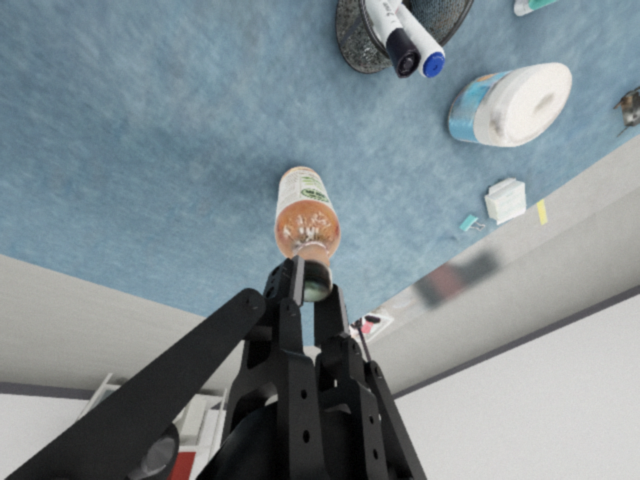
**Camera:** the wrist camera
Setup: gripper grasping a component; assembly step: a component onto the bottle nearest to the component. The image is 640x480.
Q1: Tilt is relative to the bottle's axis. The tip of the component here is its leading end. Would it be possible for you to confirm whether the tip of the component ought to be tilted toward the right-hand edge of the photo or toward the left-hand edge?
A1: It ought to be tilted toward the left-hand edge.
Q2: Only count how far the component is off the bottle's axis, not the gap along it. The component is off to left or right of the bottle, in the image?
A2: Left
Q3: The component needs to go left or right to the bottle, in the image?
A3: Right
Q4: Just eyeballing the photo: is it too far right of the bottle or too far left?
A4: It's too far left.
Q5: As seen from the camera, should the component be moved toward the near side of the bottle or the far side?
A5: far
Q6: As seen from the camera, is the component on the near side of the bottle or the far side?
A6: near
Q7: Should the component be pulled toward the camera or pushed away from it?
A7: pushed
